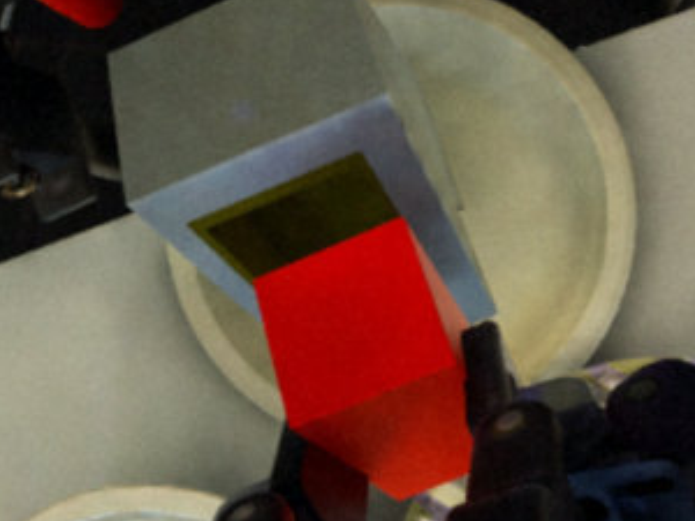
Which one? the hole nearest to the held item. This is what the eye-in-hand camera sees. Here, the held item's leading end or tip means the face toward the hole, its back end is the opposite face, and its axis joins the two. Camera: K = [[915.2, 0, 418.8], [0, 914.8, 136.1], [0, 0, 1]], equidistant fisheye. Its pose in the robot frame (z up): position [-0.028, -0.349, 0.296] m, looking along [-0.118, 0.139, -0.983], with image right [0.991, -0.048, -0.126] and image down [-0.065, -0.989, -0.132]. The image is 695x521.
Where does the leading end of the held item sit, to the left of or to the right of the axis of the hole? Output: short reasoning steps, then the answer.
Leading end at (379, 313), hole at (334, 263)
Gap along the axis ≈ 14.9 mm
Pushed straight in, it lands at (358, 250)
Its miss has a component of 27.6 px to the right
Scale that way ≈ 4.8 px/mm
Offset = 27.6 / 4.8 = 5.8 mm
Answer: Right

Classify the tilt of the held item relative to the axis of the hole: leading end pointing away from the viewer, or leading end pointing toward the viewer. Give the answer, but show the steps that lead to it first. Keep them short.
If it were straight, the held item would be seen about 66° from end-on
It's seen about 62° from end-on
Its back end leans 66 - 62 = 4° toward the viewer, so its leading end points away from the viewer
Answer: Away

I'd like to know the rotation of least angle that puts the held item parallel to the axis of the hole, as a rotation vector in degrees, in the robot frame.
[3, 1, -1]

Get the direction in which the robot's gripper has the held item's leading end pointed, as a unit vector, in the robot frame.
[-0.32, 0.83, -0.46]
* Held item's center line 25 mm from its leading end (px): (416, 424)
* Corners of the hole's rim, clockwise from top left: (204, 229), (357, 165), (435, 289), (317, 336)
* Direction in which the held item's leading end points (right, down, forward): [-0.30, -0.74, 0.61]
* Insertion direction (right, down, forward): [-0.30, -0.77, 0.56]
